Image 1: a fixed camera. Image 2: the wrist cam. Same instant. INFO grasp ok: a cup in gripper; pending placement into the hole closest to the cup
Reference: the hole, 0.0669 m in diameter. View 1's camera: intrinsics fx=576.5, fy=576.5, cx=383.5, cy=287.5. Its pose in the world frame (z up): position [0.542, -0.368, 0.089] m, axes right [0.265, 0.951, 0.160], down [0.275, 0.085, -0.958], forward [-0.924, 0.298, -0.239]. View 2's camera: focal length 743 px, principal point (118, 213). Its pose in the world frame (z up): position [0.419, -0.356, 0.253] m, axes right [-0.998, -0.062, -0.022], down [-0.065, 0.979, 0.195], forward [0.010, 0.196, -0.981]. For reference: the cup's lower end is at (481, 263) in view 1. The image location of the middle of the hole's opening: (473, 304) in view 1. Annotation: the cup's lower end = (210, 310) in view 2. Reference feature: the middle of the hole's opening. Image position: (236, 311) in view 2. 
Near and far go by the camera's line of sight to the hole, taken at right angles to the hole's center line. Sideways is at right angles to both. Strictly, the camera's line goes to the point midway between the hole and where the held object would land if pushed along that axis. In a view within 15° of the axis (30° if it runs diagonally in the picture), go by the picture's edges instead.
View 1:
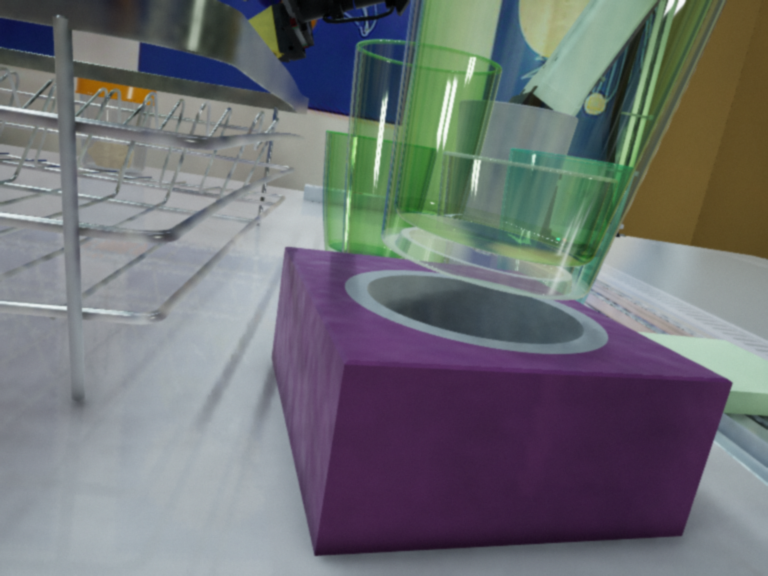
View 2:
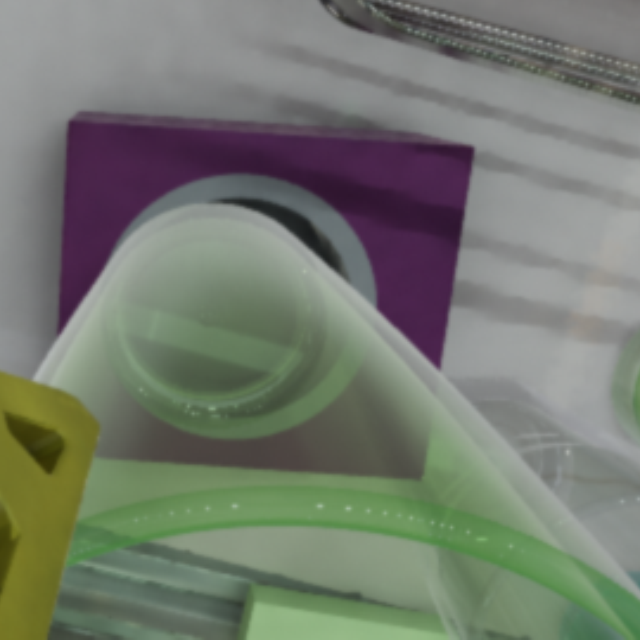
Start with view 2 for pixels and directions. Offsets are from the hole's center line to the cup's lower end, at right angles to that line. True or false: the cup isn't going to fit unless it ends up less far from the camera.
False
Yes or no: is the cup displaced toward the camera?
Yes
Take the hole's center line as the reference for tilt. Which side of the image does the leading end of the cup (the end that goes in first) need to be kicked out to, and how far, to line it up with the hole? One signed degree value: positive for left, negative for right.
4°
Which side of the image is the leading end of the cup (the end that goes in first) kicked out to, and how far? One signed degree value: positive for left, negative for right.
-4°
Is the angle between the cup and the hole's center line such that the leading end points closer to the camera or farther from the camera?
closer
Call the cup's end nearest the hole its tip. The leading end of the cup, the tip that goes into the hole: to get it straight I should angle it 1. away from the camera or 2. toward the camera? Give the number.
1
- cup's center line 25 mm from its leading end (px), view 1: (507, 177)
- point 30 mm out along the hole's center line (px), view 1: (493, 208)
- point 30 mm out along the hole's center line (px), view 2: (252, 350)
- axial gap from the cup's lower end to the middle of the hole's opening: 14.8 mm
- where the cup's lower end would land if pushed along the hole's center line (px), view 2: (205, 293)
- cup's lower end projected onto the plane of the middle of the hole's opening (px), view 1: (471, 312)
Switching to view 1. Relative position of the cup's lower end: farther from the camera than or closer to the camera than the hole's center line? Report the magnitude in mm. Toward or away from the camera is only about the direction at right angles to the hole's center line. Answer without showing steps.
10.6 mm closer
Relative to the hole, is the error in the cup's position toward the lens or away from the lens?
Toward the lens
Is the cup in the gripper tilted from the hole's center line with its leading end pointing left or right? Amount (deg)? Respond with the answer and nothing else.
5 degrees left
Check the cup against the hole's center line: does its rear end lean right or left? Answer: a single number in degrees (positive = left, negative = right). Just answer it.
-5
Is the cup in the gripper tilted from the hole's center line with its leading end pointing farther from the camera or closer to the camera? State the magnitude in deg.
1 degree farther
